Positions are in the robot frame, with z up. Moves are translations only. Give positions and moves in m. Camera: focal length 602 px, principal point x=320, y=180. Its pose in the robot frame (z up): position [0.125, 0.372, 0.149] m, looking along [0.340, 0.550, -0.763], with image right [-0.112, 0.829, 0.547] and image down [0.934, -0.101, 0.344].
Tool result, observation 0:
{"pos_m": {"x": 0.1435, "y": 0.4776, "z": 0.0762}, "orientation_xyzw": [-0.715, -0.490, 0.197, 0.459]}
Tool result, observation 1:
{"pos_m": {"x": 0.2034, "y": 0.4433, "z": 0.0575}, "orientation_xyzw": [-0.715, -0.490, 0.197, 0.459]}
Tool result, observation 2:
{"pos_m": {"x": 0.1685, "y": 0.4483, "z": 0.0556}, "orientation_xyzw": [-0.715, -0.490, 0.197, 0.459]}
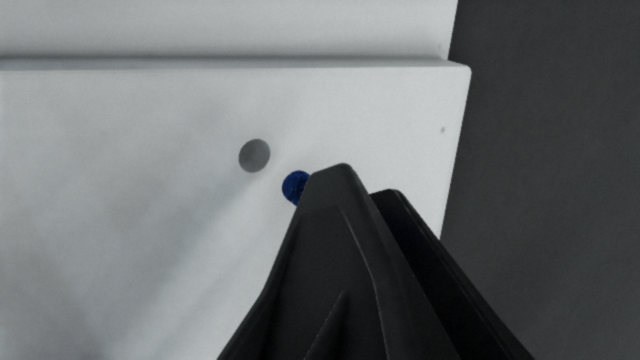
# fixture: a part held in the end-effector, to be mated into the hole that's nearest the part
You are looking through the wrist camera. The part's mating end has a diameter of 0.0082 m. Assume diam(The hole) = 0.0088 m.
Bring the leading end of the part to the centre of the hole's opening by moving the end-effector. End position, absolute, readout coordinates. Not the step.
{"x": 0.1654, "y": 0.4443, "z": 0.0411}
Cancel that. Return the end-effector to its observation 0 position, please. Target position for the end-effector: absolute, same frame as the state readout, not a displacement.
{"x": 0.1435, "y": 0.4776, "z": 0.0762}
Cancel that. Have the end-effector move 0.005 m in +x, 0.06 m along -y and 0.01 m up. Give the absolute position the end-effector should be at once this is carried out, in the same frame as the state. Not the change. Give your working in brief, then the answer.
Now at {"x": 0.1685, "y": 0.4483, "z": 0.0556}
Move by {"x": 0.0050, "y": -0.0600, "z": 0.0100}
x: 0.1685 + 0.0050 = 0.1735
y: 0.4483 - 0.0600 = 0.3883
z: 0.0556 + 0.0100 = 0.0656
Final answer: {"x": 0.1735, "y": 0.3883, "z": 0.0656}
